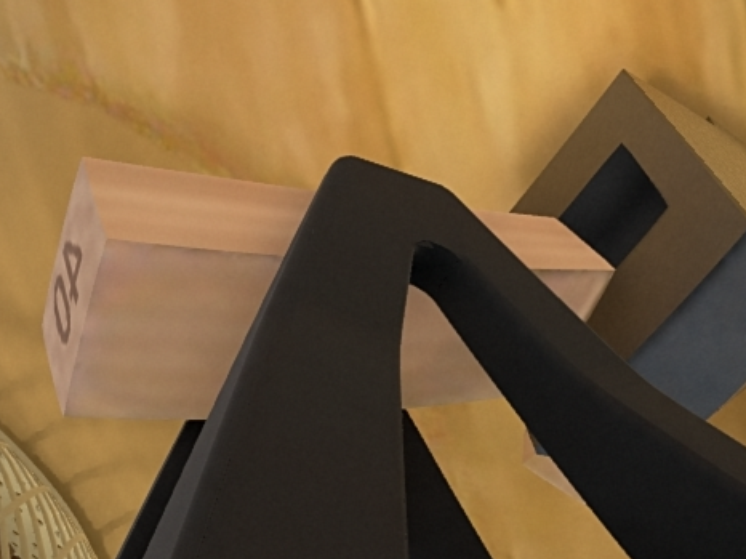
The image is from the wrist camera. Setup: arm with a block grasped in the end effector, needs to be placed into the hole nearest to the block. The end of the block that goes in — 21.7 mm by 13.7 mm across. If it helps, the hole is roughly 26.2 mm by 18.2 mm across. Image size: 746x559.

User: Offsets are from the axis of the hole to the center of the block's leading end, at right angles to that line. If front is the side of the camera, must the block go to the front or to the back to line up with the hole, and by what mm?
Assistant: To the back, 9.3 mm.
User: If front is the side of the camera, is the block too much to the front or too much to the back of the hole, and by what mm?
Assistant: Too much to the front, 9.3 mm.
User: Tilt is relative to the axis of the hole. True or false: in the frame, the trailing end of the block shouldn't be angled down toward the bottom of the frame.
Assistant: True
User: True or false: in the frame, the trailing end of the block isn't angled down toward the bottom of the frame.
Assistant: False
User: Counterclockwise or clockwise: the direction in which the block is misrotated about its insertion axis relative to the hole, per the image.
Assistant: counterclockwise
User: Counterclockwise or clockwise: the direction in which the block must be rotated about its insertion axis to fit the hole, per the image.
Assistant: clockwise
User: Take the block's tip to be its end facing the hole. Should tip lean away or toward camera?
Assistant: toward
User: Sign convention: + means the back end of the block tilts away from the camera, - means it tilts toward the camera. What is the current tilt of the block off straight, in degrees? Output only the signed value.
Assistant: -13
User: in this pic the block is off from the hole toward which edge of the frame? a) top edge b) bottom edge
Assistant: b
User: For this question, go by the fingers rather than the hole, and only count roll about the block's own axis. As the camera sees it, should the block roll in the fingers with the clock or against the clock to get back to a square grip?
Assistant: with the clock
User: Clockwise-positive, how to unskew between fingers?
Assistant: +13°
